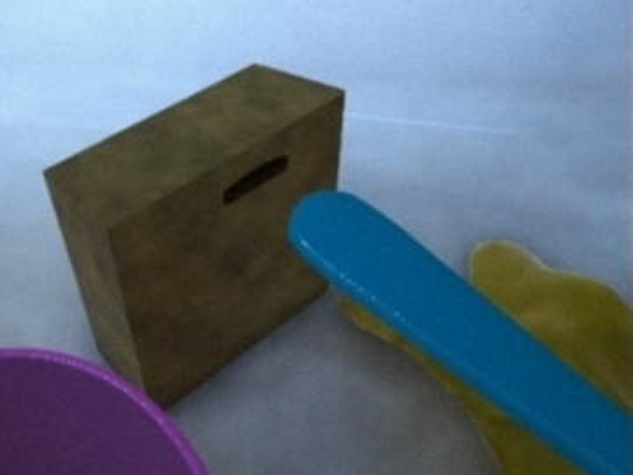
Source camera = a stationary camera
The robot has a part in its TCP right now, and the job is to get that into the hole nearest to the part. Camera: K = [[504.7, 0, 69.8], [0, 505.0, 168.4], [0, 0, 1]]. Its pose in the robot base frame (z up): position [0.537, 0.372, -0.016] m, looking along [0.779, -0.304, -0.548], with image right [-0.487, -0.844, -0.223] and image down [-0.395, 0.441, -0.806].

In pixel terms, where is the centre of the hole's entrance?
[256, 178]

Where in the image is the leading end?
[301, 201]

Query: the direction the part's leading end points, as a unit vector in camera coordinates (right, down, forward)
[-0.56, -0.60, 0.57]

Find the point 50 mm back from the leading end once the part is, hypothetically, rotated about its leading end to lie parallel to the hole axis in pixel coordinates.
[547, 331]

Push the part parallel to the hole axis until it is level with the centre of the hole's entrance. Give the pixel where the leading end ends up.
[255, 177]

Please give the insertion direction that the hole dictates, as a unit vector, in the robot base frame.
[1.00, 0.00, 0.00]

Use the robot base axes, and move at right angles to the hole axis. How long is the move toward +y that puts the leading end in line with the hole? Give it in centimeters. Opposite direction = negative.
-0.02

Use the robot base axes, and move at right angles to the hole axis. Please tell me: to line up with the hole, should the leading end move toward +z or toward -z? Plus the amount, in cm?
-z, 0.04 cm

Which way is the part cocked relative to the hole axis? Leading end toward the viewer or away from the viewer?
Toward

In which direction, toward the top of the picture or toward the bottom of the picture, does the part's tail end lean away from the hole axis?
Down

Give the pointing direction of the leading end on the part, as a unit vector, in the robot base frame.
[0.95, 0.04, 0.30]

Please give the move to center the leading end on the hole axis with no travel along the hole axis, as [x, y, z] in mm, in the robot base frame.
[0.0, -0.2, -0.4]

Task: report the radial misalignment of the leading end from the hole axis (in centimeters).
0.05 cm
